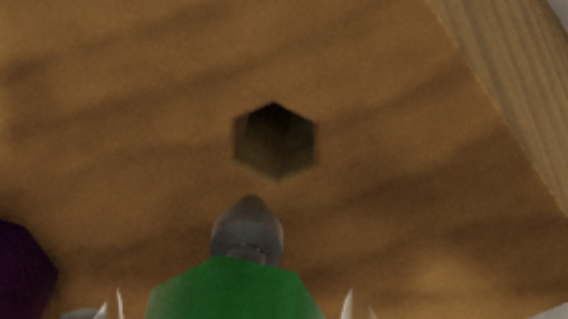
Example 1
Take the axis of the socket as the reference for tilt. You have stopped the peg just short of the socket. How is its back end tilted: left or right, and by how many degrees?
Right, 4°

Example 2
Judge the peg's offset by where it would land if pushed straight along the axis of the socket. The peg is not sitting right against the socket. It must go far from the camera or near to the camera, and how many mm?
Far from the camera, by 3 mm.

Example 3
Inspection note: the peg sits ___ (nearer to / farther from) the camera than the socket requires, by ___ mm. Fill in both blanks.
Nearer to, 3 mm

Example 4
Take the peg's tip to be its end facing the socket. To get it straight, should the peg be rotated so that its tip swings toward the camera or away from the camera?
Toward the camera

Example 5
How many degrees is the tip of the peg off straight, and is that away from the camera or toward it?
9°, away from the camera

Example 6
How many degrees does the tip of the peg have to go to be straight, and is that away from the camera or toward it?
9°, toward the camera
